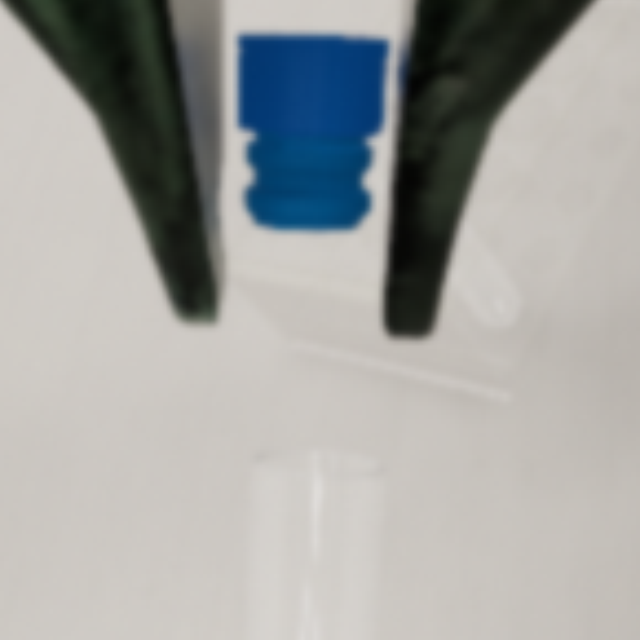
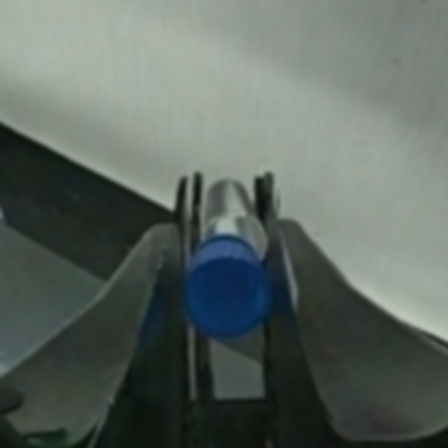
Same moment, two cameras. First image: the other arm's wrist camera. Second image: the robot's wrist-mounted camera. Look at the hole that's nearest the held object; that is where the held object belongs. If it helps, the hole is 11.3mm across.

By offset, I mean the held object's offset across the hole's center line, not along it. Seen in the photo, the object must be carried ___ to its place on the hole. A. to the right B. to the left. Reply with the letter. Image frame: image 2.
A
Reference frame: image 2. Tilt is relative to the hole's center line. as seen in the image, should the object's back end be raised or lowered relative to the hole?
it should be raised.
